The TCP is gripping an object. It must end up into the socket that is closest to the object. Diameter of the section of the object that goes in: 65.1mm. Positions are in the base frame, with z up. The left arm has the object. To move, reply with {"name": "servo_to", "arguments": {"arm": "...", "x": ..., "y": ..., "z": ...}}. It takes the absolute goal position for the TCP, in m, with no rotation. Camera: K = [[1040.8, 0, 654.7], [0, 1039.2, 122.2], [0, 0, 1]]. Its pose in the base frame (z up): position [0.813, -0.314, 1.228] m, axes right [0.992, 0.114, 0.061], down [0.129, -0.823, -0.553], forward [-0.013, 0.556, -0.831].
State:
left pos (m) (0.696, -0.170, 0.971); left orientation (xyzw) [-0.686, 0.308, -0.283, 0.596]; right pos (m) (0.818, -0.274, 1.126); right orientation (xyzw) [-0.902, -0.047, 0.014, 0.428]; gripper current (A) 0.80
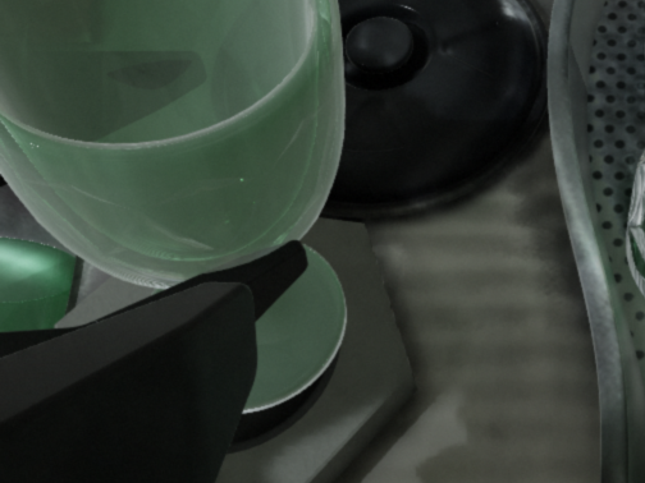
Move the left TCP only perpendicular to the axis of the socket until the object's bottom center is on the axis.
{"name": "servo_to", "arguments": {"arm": "left", "x": 0.688, "y": -0.175, "z": 0.971}}

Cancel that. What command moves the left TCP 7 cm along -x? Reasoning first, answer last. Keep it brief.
Now at (0.696, -0.170, 0.971)
Move by (-0.070, 0.000, 0.000)
x: 0.696 - 0.070 = 0.626
y: -0.170 + 0.000 = -0.170
z: 0.971 + 0.000 = 0.971
Answer: {"name": "servo_to", "arguments": {"arm": "left", "x": 0.626, "y": -0.170, "z": 0.971}}
